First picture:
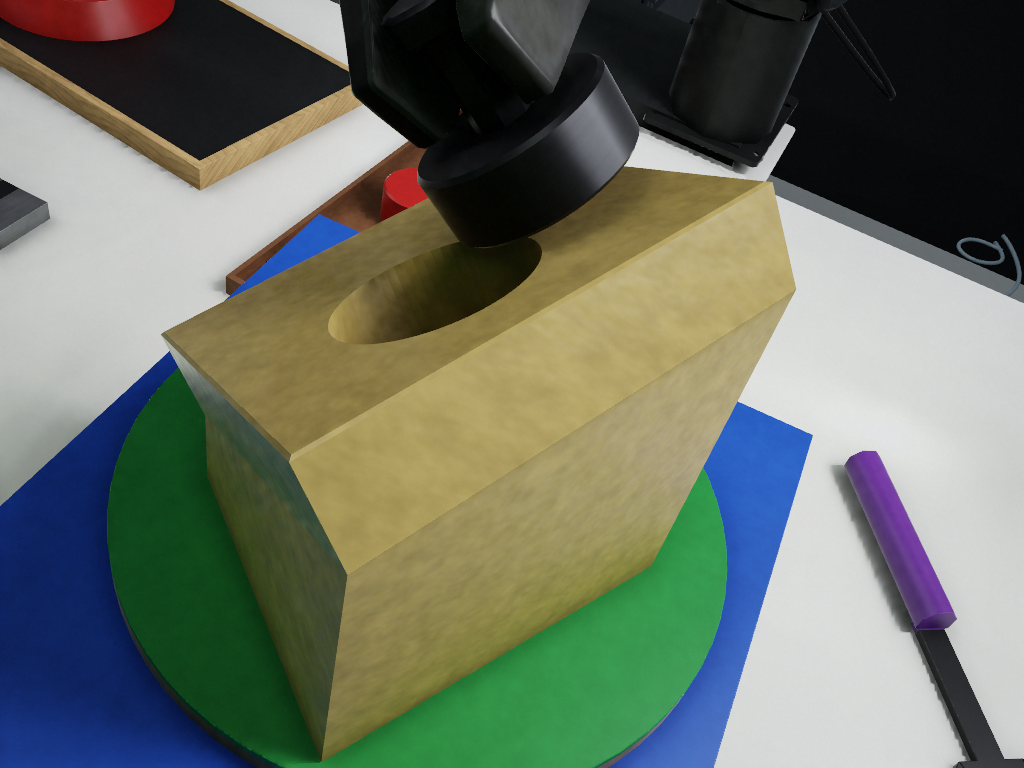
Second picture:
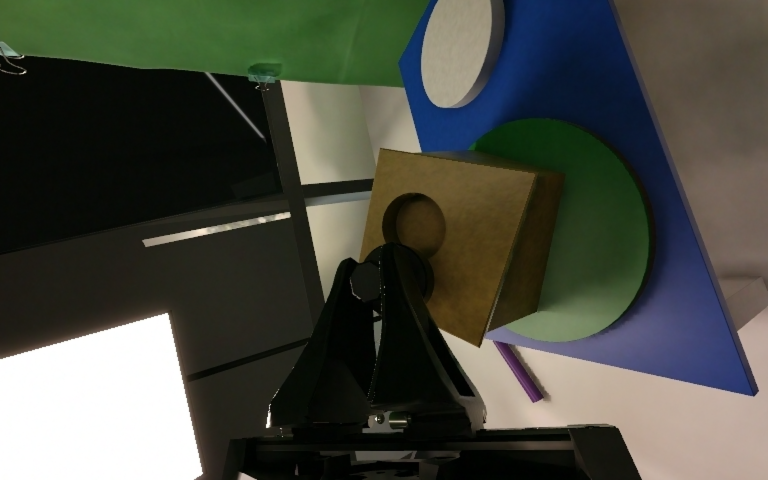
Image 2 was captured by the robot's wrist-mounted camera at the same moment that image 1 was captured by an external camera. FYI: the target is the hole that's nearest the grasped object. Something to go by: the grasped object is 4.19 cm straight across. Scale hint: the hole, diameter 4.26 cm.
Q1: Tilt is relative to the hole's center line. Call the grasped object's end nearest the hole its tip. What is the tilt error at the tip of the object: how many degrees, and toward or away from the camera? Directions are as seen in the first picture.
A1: 4° away from the camera
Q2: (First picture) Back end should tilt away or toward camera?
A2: away
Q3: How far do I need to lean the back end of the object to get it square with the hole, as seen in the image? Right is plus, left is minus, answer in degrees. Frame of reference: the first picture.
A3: 13°
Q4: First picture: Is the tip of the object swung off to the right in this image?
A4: Yes.
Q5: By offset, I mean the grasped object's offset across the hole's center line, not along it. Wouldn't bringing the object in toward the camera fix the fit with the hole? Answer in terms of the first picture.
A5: Yes
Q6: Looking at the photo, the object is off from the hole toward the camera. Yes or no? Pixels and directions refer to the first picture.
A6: No
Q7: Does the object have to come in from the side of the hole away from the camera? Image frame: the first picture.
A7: Yes
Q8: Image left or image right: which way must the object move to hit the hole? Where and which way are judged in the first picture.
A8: Image left
